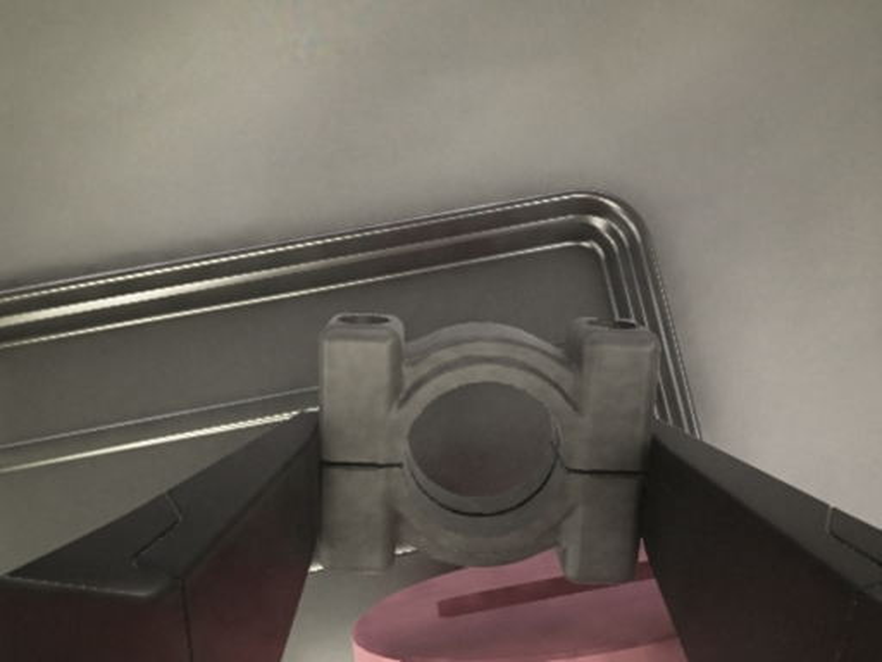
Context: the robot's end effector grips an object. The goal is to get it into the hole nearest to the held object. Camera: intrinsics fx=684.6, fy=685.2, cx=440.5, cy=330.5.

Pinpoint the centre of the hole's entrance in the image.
[561, 585]
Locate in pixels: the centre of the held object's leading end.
[477, 562]
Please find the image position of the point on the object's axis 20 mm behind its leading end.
[483, 443]
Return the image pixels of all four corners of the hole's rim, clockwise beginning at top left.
[436, 599], [666, 556], [698, 570], [439, 619]
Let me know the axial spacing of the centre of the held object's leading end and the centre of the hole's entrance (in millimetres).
13
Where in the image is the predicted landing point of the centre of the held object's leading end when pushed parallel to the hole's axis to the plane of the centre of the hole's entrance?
[491, 648]
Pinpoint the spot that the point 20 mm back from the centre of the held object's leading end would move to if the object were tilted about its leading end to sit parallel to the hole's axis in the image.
[455, 436]
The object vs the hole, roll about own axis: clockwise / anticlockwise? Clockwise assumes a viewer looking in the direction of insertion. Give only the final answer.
Clockwise
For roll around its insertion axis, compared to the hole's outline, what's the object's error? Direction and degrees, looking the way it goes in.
Clockwise 3°
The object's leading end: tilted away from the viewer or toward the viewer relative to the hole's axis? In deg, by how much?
20 deg away
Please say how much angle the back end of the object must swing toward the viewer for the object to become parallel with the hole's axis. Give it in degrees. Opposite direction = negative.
-20
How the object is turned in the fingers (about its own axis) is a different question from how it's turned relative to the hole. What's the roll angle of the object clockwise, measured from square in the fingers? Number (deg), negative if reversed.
0
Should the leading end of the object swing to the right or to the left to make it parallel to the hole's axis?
Right
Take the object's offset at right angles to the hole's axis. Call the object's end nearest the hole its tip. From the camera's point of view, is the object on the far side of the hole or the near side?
The near side
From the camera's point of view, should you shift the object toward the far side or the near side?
The far side
